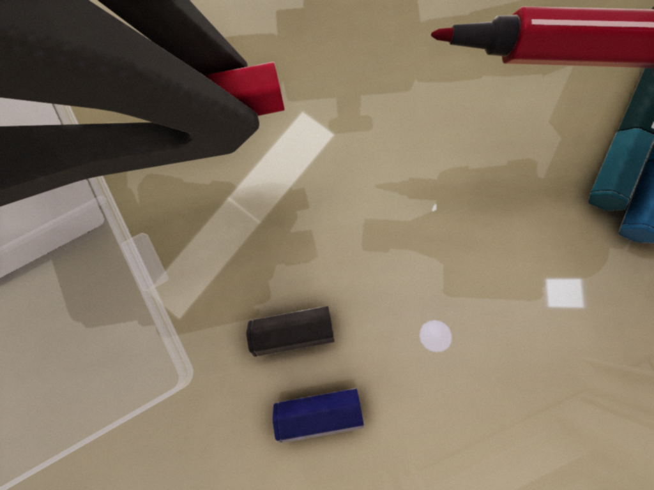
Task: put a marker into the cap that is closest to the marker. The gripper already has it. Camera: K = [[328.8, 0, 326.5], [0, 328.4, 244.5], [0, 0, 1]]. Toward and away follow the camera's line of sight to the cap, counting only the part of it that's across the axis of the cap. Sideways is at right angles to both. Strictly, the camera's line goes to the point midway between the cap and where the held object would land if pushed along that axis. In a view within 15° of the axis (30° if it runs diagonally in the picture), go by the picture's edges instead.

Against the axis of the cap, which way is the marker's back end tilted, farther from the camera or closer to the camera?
Closer
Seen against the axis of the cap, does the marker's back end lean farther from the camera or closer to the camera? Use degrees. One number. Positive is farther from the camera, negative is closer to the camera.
-12
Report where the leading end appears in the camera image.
[430, 34]
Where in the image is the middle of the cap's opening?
[279, 86]
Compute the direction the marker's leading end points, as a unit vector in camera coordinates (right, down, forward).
[-1.00, -0.05, 0.04]
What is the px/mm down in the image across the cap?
4.7
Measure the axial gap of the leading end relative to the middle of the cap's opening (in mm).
35.3
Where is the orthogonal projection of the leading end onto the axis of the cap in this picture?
[421, 57]
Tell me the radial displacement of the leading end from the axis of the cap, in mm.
7.0
